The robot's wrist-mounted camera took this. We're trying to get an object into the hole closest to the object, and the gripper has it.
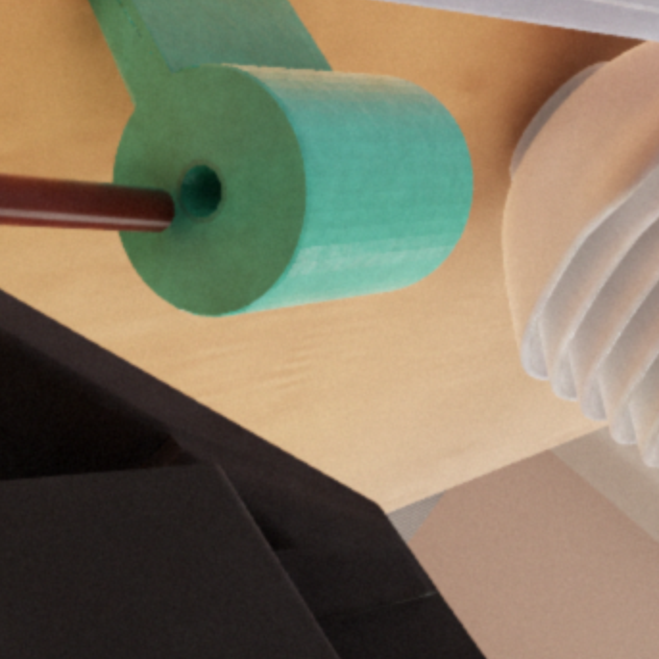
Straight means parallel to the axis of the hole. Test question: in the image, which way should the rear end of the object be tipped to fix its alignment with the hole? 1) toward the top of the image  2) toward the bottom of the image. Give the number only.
2
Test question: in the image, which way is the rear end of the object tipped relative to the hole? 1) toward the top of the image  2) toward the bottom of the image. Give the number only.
1
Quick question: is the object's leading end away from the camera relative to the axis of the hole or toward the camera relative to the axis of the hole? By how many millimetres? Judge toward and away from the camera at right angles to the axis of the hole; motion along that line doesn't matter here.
Away, 6.8 mm
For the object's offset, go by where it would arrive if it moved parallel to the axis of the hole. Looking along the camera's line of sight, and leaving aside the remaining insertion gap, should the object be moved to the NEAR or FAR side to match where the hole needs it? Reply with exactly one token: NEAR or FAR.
NEAR
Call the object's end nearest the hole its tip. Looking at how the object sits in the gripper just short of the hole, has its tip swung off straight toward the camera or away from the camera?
Its tip has swung 4° away from the camera.
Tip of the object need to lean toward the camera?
Yes
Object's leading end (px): (156, 210)
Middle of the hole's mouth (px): (201, 191)
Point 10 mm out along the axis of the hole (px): (152, 193)
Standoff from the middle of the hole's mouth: 1.8 mm
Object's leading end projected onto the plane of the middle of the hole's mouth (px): (165, 209)
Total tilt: 6 degrees
